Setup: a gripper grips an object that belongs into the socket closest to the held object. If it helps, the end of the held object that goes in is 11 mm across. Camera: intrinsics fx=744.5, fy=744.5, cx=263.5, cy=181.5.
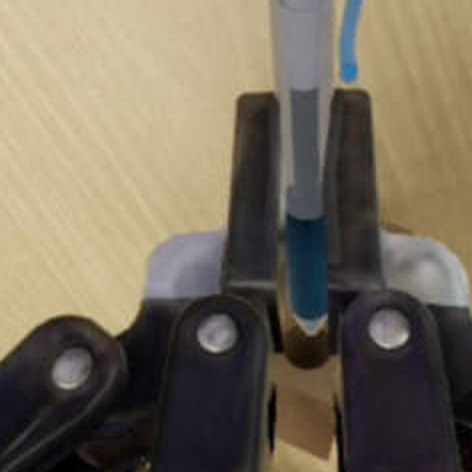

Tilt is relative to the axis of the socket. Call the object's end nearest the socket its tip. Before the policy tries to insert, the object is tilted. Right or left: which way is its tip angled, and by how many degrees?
Right, 5 degrees

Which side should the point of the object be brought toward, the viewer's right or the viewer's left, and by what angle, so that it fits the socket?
The viewer's left, 5°
